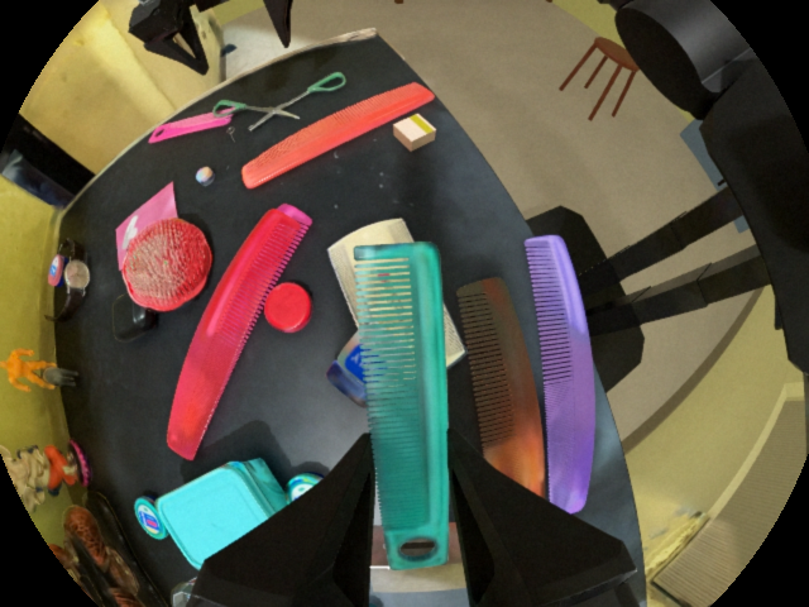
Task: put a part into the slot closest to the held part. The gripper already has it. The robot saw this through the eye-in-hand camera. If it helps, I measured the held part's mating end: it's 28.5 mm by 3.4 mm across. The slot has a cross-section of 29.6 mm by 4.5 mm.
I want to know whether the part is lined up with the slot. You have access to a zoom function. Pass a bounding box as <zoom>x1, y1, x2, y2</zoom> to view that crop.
<zoom>290, 340, 550, 600</zoom>
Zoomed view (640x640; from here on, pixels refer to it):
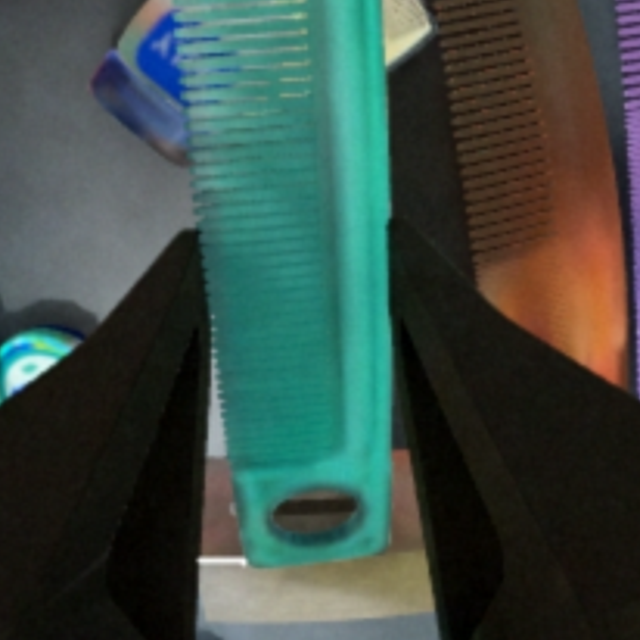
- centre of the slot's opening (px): [297, 507]
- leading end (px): [318, 558]
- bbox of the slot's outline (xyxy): [230, 496, 364, 515]
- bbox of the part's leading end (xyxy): [248, 543, 387, 570]
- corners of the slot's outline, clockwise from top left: [231, 500], [362, 496], [364, 511], [230, 515]
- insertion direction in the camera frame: [0.01, 0.99, 0.16]
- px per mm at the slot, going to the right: 4.5
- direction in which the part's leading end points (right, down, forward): [0.07, 1.00, 0.05]
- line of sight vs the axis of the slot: 34°
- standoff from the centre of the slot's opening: 10.0 mm
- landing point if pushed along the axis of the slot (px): [317, 579]
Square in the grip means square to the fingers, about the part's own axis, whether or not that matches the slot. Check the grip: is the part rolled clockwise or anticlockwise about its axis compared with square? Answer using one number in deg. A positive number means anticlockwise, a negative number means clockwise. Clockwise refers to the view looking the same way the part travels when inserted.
6
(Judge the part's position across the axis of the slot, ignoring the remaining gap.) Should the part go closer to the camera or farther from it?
Farther
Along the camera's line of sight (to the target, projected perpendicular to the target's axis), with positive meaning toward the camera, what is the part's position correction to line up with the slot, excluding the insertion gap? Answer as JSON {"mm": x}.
{"mm": -20.4}
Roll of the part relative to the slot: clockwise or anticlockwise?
anticlockwise
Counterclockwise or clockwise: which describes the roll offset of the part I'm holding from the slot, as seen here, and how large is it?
Counterclockwise, 5°.
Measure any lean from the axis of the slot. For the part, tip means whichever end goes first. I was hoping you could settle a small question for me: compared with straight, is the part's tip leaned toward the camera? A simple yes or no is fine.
Yes
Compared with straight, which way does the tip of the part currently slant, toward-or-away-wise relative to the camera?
Toward the camera
